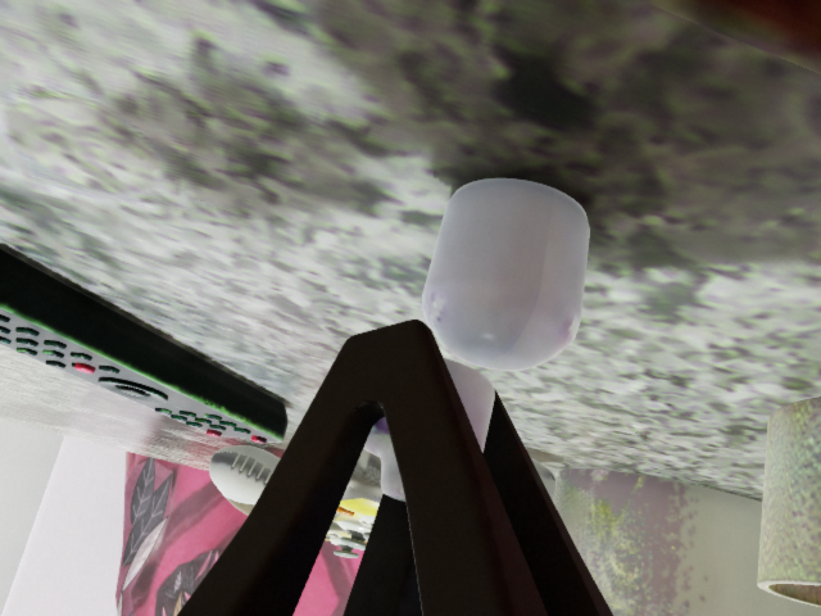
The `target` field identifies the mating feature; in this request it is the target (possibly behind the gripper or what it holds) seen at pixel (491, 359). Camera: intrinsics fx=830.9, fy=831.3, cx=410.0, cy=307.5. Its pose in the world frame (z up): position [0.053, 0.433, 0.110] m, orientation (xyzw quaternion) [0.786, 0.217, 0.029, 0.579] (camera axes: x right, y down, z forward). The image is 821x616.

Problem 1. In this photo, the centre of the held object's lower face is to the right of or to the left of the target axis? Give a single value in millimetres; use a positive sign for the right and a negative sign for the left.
-10.0
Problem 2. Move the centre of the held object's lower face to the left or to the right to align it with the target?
Right
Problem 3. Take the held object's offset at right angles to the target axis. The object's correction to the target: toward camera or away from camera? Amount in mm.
Away from camera, 9.3 mm.
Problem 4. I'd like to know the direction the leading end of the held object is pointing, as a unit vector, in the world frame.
[0.03, -0.08, -1.00]
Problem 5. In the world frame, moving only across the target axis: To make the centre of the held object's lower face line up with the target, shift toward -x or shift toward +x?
+x
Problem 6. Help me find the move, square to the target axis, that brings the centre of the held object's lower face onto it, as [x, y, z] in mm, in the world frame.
[12.8, -4.7, 0.0]
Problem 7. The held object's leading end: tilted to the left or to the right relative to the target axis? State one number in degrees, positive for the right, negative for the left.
0
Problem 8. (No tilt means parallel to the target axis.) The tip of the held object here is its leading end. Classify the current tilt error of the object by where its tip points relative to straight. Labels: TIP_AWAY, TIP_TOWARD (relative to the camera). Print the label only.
TIP_AWAY
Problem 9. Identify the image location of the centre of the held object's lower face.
(429, 376)
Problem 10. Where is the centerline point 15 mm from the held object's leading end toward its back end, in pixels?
(412, 461)
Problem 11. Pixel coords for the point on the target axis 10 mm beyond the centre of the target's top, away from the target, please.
(481, 412)
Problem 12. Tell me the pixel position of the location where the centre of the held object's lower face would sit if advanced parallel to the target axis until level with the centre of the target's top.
(438, 333)
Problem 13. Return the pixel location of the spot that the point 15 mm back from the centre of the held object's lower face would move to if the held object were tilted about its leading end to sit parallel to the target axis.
(411, 463)
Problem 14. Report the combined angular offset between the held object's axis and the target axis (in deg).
5 deg
